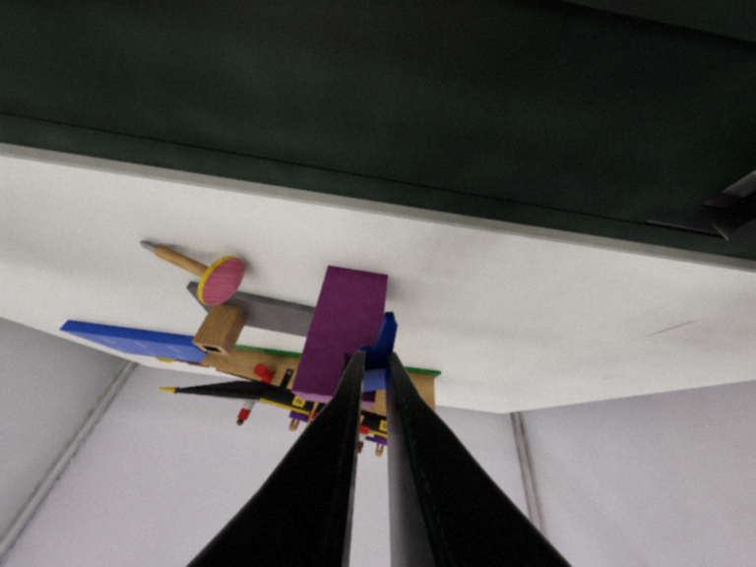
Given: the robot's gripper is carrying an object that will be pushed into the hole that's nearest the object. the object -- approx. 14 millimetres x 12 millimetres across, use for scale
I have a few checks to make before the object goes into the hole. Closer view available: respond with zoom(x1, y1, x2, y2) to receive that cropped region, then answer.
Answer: zoom(320, 330, 430, 440)
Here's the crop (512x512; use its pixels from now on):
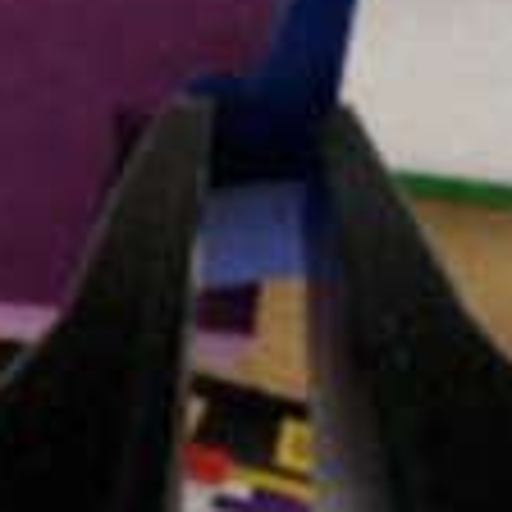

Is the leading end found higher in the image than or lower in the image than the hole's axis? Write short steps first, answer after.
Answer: Leading end at [251, 228], hole at [169, 174]
Gap along the axis ≈ 10.6 mm
Pushed straight in, it lands at [242, 245]
Its miss has a component of 69.2 px toward the bottom of the picture
Scale that way ≈ 8.37 px/mm
Offset = 69.2 / 8.37 = 8.3 mm
Answer: lower

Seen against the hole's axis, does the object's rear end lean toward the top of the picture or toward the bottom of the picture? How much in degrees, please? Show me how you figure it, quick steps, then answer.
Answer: Leading end at [251, 228]
30 mm back along its center line: [260, 109]
If it were straight, that would be at [284, 164]
The difference has a component of 56.1 px toward the top of the picture
At about 10.83 px/mm, that's 56.1 / 10.83 = 5.2 mm
Its rear end leans asin(5.2 / 30) = 10° that way, so its leading end points toward the bottom of the picture
Answer: up, 10°

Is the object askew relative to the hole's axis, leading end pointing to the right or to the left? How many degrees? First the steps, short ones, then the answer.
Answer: Leading end at [251, 228]
30 mm back along its center line: [260, 109]
If it were straight, that would be at [284, 164]
The difference has a component of 24.1 px to the left
At about 10.56 px/mm, that's 24.1 / 10.56 = 2.3 mm
Its rear end leans asin(2.3 / 30) = 4° that way, so its leading end points to the right
Answer: right, 4°

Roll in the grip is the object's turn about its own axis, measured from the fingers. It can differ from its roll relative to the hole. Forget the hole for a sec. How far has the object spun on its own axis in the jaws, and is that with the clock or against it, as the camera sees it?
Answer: 9 degrees against the clock

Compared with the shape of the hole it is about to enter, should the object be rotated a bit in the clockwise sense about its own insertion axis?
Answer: Yes

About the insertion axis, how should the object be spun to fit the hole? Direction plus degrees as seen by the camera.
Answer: CW 13°

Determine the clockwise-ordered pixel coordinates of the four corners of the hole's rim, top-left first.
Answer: [116, 109], [239, 127], [224, 243], [94, 224]

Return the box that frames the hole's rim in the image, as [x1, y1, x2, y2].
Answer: [94, 109, 239, 243]

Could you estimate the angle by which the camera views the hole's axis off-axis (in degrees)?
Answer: 13°

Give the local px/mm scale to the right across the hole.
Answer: 7.8

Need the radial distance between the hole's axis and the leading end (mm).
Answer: 12.6 mm
